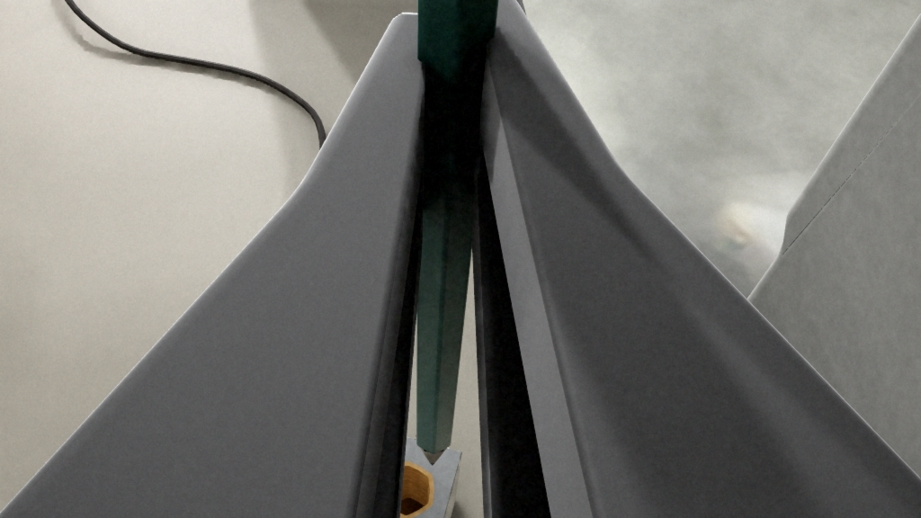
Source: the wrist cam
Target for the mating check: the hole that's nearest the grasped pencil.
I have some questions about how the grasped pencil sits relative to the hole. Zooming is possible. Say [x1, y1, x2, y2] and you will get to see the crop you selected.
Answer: [340, 338, 520, 518]
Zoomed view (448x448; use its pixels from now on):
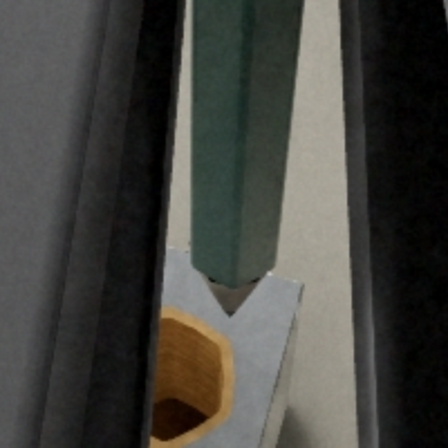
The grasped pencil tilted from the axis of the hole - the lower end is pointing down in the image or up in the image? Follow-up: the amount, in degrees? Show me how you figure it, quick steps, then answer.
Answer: Lower end at (229, 315)
50 mm back along its center line: (242, 80)
If it were straight, that would be at (239, 88)
The difference has a component of 8.1 px up in the image
At about 14.17 px/mm, that's 8.1 / 14.17 = 0.6 mm
Its upper end leans asin(0.6 / 50) = 1° that way, so its lower end points down in the image
Final answer: 1 deg down
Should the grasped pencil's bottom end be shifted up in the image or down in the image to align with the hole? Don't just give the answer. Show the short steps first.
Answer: Lower end at (229, 315), hole at (166, 378)
Gap along the axis ≈ 37.6 mm
Pushed straight in, it lands at (225, 426)
Its miss has a component of 47.0 px down in the image
Scale that way ≈ 9.92 px/mm
Offset = 47.0 / 9.92 = 4.7 mm
Final answer: Up
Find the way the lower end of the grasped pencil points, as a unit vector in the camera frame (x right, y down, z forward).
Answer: [-0.04, 0.51, 0.86]
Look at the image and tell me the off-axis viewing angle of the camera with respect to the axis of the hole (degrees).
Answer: 15
